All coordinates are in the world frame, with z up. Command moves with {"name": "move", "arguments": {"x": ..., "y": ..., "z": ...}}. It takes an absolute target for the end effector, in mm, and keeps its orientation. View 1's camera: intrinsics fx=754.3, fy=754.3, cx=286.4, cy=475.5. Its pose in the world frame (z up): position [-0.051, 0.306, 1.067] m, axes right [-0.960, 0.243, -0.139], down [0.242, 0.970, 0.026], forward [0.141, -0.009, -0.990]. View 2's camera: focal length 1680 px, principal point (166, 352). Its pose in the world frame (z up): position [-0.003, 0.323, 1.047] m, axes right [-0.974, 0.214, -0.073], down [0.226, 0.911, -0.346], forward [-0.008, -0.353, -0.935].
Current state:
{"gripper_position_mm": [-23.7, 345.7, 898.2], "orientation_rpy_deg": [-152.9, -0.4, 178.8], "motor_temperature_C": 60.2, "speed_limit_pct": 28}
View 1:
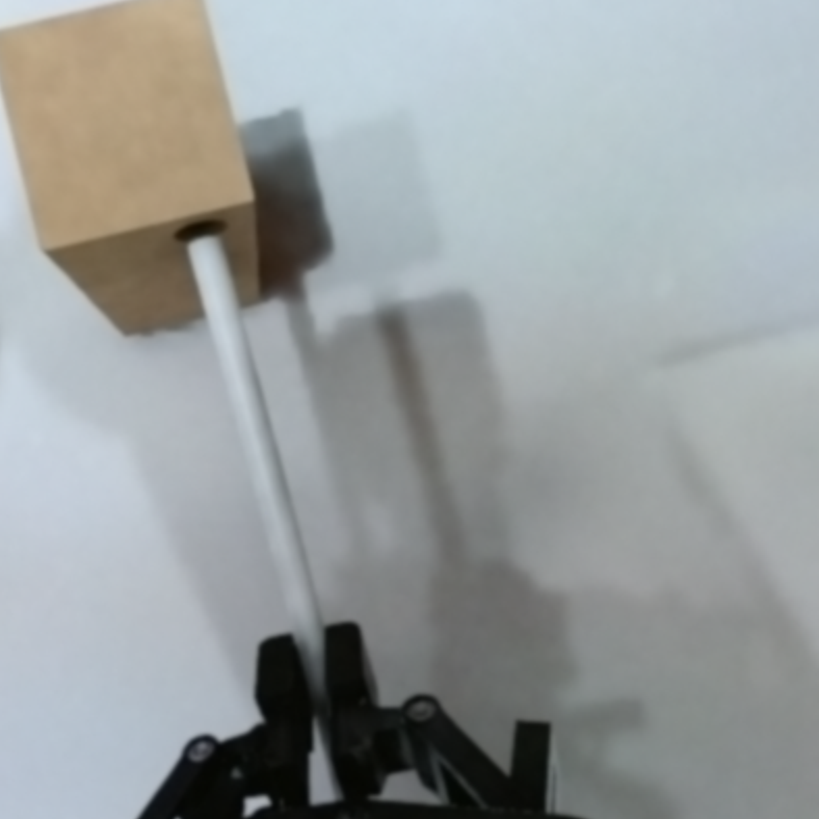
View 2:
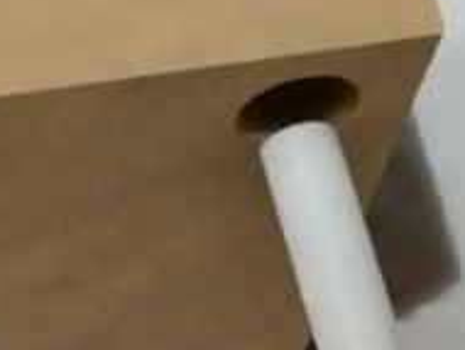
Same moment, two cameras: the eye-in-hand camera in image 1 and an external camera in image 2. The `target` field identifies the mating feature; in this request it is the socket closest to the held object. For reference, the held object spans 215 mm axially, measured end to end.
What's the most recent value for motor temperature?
60.2 C
